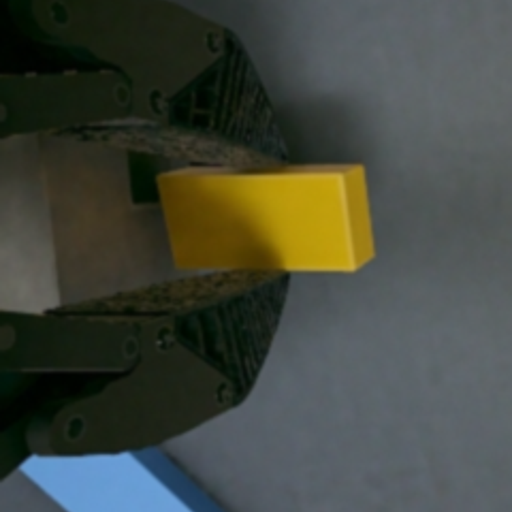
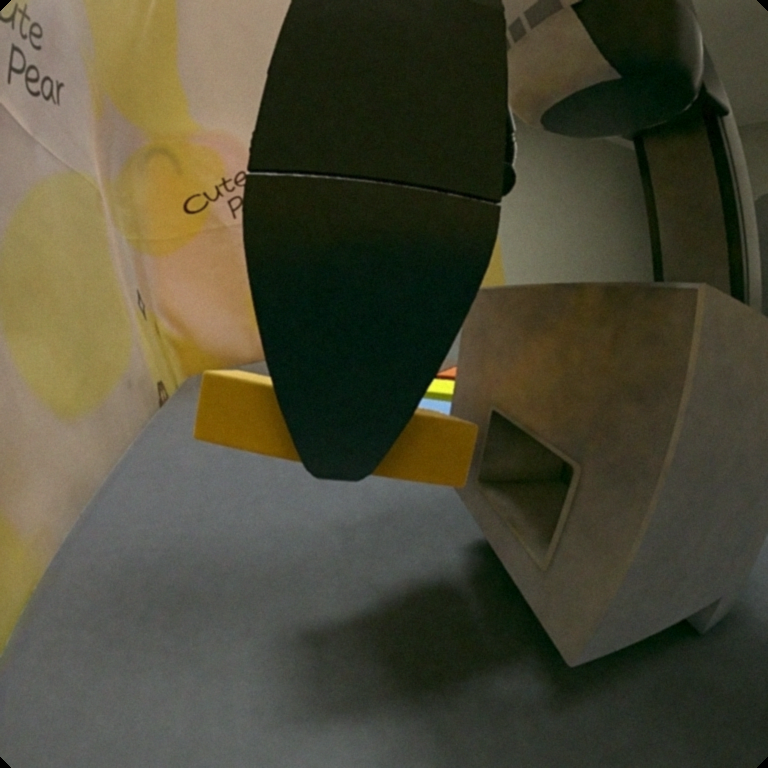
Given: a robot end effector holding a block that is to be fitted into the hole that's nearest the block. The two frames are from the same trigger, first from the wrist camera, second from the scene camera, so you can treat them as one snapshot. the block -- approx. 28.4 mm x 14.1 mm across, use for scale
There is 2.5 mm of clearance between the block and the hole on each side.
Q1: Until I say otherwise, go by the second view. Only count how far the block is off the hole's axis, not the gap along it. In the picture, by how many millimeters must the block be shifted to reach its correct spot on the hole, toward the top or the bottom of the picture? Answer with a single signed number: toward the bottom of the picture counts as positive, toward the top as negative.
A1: +7.0 mm
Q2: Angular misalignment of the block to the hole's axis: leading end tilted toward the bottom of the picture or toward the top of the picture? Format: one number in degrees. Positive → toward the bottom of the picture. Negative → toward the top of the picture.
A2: +6.9
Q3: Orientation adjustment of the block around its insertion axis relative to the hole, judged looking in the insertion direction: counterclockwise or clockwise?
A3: clockwise
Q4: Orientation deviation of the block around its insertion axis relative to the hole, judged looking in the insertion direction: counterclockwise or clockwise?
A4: counterclockwise
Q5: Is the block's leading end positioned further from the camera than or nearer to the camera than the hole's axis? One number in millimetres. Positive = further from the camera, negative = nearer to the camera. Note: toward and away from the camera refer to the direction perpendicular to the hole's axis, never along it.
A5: +20.1
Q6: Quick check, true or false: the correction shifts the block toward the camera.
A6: True
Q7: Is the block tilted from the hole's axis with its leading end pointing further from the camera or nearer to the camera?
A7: further
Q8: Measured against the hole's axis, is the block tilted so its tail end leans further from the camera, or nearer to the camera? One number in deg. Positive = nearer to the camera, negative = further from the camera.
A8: +1.9
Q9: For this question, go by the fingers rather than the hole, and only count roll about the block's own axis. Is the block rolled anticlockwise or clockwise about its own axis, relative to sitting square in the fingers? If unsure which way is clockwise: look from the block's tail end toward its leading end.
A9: anticlockwise
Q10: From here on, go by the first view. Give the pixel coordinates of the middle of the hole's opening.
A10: (149, 147)
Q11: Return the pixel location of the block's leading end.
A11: (181, 217)
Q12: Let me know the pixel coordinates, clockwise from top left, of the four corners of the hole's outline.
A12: (120, 85), (165, 93), (174, 202), (132, 204)
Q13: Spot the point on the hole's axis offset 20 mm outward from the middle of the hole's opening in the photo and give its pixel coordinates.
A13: (214, 144)
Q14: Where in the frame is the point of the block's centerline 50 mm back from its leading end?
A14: (335, 217)
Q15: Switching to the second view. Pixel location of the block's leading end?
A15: (450, 444)
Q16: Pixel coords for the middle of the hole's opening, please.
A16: (515, 477)
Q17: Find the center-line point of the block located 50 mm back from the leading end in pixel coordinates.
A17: (246, 406)
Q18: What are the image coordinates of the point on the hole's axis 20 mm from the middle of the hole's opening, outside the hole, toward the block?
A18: (421, 477)
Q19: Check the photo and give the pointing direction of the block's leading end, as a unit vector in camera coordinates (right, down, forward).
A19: [0.97, 0.20, 0.16]
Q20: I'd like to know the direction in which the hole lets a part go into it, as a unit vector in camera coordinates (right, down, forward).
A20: [0.98, 0.08, 0.16]
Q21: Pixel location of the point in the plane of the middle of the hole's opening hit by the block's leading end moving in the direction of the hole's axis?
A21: (477, 445)
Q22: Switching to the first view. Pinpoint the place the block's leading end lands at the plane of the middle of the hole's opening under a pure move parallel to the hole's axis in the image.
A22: (159, 217)
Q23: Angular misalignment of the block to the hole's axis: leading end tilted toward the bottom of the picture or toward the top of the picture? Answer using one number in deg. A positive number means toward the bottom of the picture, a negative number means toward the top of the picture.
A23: -0.9
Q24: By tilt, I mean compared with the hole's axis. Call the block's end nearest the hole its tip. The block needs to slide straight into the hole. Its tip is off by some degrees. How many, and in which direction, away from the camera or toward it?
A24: 7.1 degrees, away from the camera.
